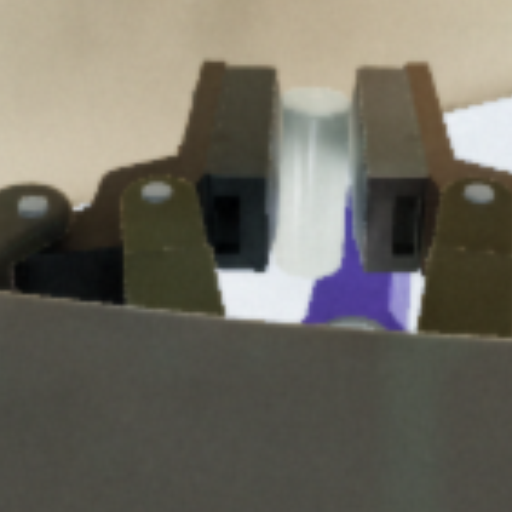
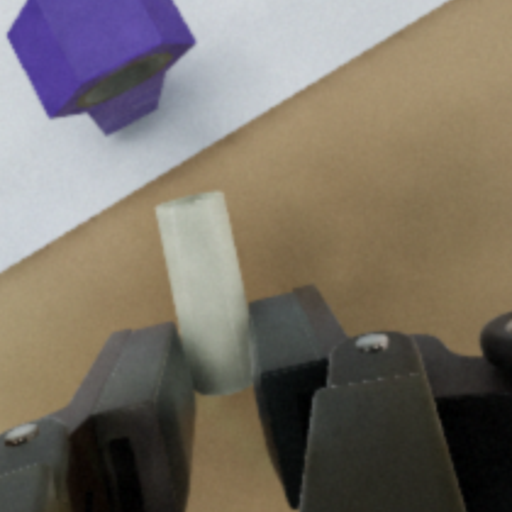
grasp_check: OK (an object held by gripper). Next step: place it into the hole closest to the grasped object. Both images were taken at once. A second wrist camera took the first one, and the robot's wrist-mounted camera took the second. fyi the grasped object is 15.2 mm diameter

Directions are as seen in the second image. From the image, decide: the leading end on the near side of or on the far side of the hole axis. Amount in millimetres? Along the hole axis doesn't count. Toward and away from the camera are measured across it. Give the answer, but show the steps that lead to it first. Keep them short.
The second image: leading end at (189, 199), hole at (125, 80)
The first image: leading end at (307, 260), hole at (340, 351)
Let g be the gap along the axis, d the offset away from the second image's camera, and s the offset to the right in the second image
s ≈ -0.2 mm
In the second image it looks 29.7 mm out along the axis: 0.98 g + 0.21 d = 29.7
In the first image it looks 21.5 mm out along the axis: 0.74 g + 0.64 d + 0.18 s = 21.5
Solving: g = 30.7 mm, d = -1.8 mm
So: near side, 1.8 mm
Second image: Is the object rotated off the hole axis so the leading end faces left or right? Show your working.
Leading end at (189, 199)
30 mm back along its center line: (218, 339)
If it were straight, that would be at (258, 327)
The difference has a component of 41.3 px left
At about 4.77 px/mm, that's 41.3 / 4.77 = 8.7 mm
Its rear end leans asin(8.7 / 30) = 17° that way, so its leading end points right
So: right
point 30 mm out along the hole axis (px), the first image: (308, 257)
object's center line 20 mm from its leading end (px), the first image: (311, 180)
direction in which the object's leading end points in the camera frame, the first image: [-0.06, 0.90, 0.43]
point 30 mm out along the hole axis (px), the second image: (188, 195)
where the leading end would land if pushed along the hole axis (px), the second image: (123, 79)
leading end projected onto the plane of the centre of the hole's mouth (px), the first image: (340, 357)
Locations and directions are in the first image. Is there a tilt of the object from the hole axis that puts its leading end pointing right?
no
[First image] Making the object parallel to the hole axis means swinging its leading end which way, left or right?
right
